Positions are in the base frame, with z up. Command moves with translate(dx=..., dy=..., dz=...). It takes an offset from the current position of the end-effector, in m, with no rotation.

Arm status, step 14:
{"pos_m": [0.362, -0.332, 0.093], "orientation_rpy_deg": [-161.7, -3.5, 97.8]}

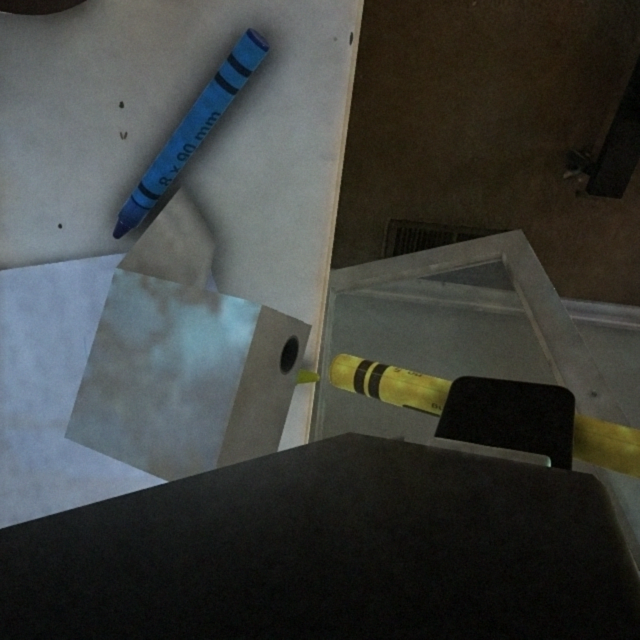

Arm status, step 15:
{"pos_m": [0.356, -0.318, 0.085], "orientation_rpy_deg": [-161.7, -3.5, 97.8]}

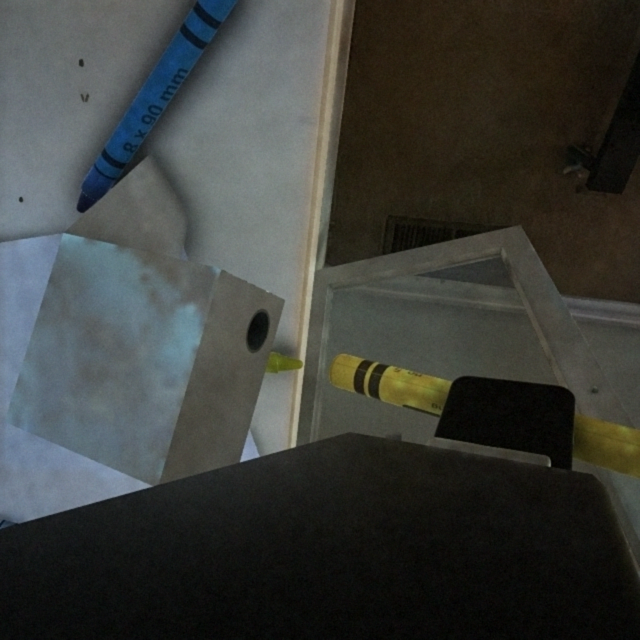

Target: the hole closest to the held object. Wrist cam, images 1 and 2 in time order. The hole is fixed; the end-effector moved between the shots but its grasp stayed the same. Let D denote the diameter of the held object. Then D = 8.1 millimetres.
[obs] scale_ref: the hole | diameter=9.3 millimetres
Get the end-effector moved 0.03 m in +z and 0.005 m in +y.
translate(dx=0.000, dy=0.005, dz=0.030)
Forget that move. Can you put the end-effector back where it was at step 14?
translate(dx=0.006, dy=-0.014, dz=0.008)
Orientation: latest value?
[-161.7, -3.5, 97.8]
